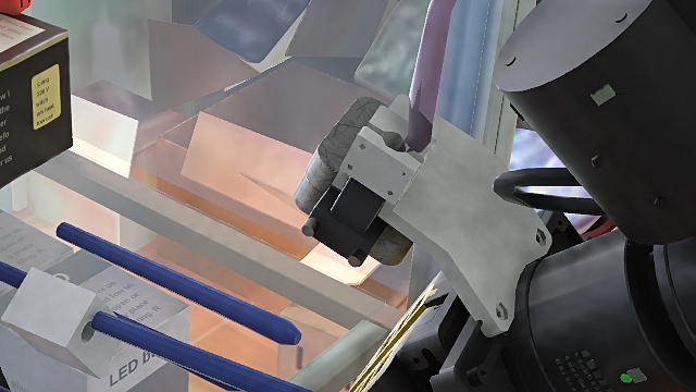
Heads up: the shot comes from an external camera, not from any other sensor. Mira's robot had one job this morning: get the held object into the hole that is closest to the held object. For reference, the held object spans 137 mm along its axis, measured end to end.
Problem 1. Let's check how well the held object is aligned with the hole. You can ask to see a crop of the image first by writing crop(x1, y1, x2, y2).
crop(50, 270, 160, 380)
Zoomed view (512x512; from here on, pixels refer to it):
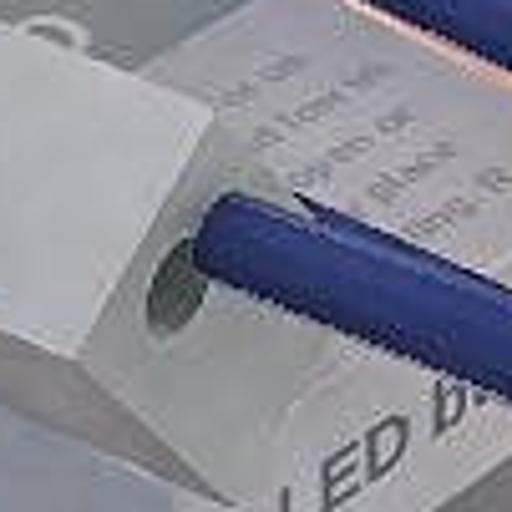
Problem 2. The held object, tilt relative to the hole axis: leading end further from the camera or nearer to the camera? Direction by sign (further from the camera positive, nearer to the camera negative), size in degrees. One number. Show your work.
Leading end at x=218, y=234
20 mm back along its center line: x=423, y=315
If it were straight, that would be at x=414, y=317
The difference has a component of 8.0 px further from the camera
At about 5.62 px/mm, that's 8.0 / 5.62 = 1.4 mm
Its rear end leans asin(1.4 / 20) = 4° that way, so its leading end points nearer to the camera
Answer: -4
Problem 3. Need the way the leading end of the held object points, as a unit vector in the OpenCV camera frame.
[-0.90, -0.31, 0.30]
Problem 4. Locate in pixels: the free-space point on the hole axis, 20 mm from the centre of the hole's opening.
x=374, y=370
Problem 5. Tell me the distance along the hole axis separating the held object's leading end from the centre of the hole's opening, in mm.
2.2 mm
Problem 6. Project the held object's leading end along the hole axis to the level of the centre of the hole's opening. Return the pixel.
x=197, y=225
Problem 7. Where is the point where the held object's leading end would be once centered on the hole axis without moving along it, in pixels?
x=200, y=296
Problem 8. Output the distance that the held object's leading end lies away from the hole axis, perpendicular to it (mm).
5.5 mm
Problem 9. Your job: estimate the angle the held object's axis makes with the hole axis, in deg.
4 degrees
